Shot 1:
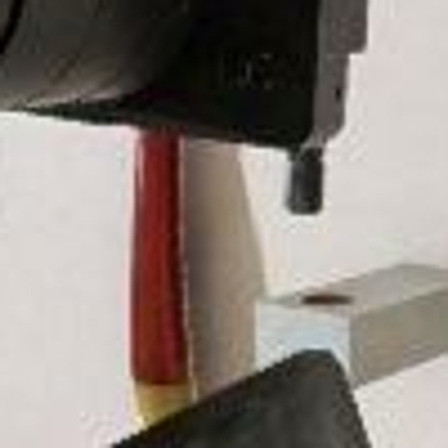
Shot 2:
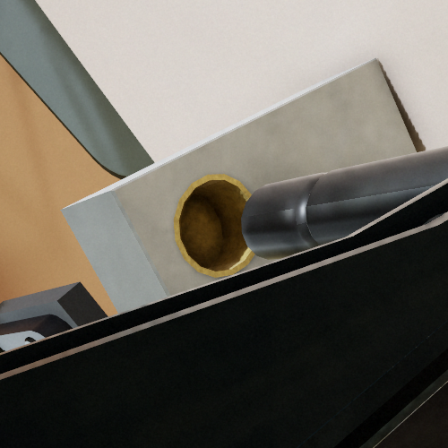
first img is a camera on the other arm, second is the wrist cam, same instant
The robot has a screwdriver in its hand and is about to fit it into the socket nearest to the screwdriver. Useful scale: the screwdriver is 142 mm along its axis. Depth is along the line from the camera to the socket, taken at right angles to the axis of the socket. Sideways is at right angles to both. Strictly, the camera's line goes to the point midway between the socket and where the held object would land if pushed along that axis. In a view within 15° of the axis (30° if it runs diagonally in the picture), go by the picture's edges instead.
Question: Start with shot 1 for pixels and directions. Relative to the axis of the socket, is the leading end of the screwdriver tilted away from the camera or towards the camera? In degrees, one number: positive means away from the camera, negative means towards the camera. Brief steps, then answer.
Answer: If it were straight, the screwdriver would be seen about 81° from end-on
It's seen about 78° from end-on
Its back end leans 81 - 78 = 3° towards the camera, so its leading end points away from the camera
Answer: +3
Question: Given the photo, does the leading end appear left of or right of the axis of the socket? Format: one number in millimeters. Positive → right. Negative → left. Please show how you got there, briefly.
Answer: Leading end at (303, 212), socket at (328, 299)
Gap along the axis ≈ 23.0 mm
Pushed straight in, it lands at (305, 305)
Its miss has a component of 23.0 px left
Scale that way ≈ 3.93 px/mm
Offset = 23.0 / 3.93 = 5.9 mm
Answer: -5.9
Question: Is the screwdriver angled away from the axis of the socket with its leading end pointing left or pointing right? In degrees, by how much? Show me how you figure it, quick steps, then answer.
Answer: Leading end at (303, 212)
10 mm back along its center line: (304, 171)
If it were straight, that would be at (303, 171)
The difference has a component of 1.3 px right
At about 4.0 px/mm, that's 1.3 / 4.0 = 0.3 mm
Its back end leans asin(0.3 / 10) = 2° that way, so its leading end points left
Answer: left, 2°
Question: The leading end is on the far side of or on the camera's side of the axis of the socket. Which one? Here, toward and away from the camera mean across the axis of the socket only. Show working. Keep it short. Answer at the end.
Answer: Shot 1: leading end at (303, 212), socket at (328, 299)
Shot 2: leading end at (268, 222), socket at (219, 225)
Let g be the gap along the axis, d the offset away from shot 1's camera, and s the offset to the right in shot 1
s ≈ -5.8 mm
In shot 1 it looks 21.1 mm out along the axis: 0.98 g + 0.21 d = 21.1
In shot 2 it looks 1.3 mm across the axis (down is positive): -0.78 d + 0.63 s = 1.3
Solving: g = 22.9 mm, d = -6.4 mm
Answer: camera's side
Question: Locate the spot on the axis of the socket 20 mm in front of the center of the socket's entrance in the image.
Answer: (326, 220)
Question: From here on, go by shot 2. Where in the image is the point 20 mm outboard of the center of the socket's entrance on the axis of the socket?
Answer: (296, 204)
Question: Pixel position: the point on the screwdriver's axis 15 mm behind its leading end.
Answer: (343, 211)
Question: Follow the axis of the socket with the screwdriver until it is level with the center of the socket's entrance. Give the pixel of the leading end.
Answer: (178, 245)
